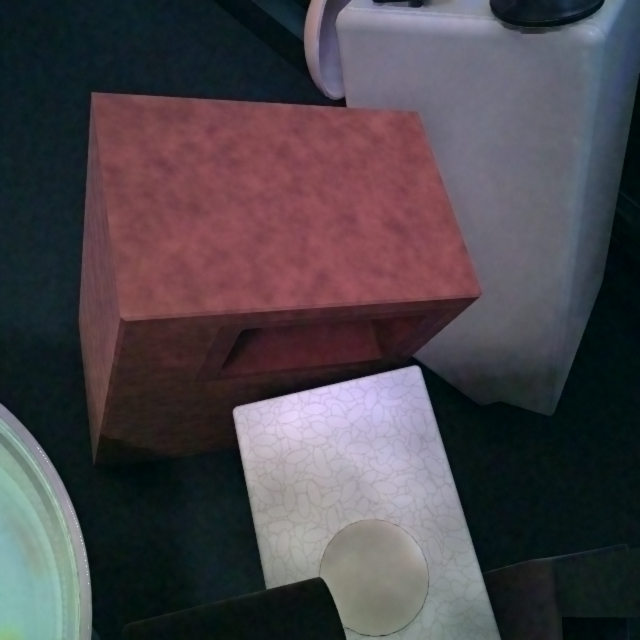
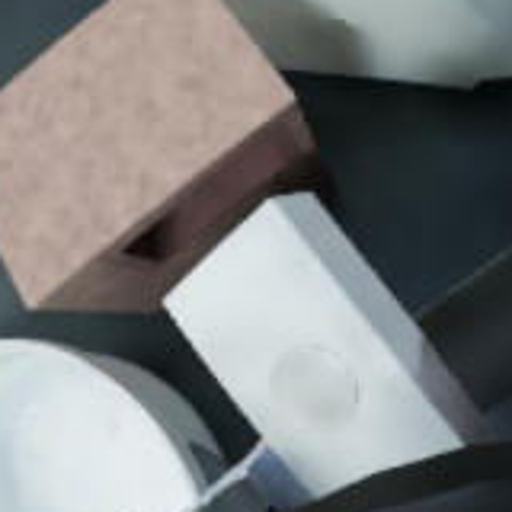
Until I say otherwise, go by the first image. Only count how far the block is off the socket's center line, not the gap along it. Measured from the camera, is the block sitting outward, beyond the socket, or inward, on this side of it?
Outward

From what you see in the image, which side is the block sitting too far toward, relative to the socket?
The left

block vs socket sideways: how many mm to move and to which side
1.4 mm, right

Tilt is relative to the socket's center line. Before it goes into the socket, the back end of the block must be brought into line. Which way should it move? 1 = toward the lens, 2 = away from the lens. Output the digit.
1
